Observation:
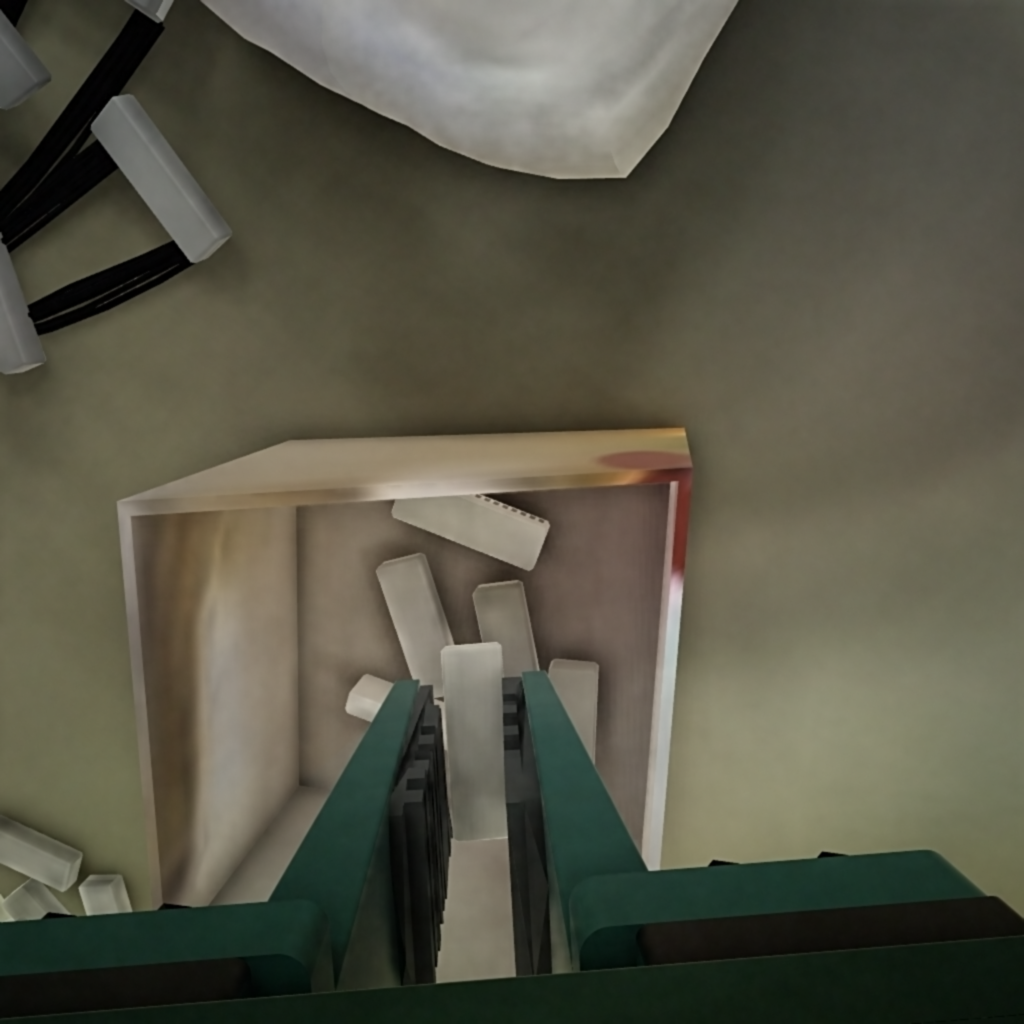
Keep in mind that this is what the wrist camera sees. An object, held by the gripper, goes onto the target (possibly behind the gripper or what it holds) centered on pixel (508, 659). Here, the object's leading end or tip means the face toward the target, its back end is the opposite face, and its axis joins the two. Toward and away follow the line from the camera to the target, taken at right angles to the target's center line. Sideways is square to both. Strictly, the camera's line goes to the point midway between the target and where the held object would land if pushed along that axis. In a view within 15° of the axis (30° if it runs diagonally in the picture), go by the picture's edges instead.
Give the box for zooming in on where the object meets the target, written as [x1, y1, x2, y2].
[290, 470, 660, 840]
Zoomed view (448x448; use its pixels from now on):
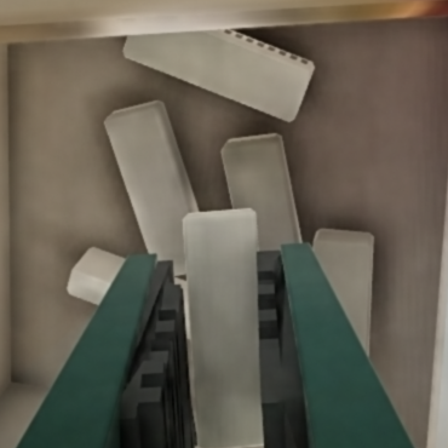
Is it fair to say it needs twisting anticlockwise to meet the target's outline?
Yes
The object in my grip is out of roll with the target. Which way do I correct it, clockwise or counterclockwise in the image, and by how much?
Counterclockwise, by 5°.
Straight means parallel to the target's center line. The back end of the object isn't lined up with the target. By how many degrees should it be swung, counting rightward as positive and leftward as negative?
-2°
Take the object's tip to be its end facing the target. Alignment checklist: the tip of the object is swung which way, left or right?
left
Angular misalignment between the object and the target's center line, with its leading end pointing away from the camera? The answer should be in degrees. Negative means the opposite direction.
24
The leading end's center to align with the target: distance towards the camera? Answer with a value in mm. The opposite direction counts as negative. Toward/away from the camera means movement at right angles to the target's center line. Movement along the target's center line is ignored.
-1.2
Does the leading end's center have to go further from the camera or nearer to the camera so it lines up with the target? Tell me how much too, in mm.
1.2 mm further
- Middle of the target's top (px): (264, 229)
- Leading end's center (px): (228, 322)
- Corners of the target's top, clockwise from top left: (218, 148), (276, 141), (309, 309), (253, 314)
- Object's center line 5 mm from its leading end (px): (227, 328)
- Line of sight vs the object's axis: 9°
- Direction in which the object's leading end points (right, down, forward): [-0.01, 0.12, 0.99]
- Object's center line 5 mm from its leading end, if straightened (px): (220, 340)
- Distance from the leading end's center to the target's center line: 1.3 mm
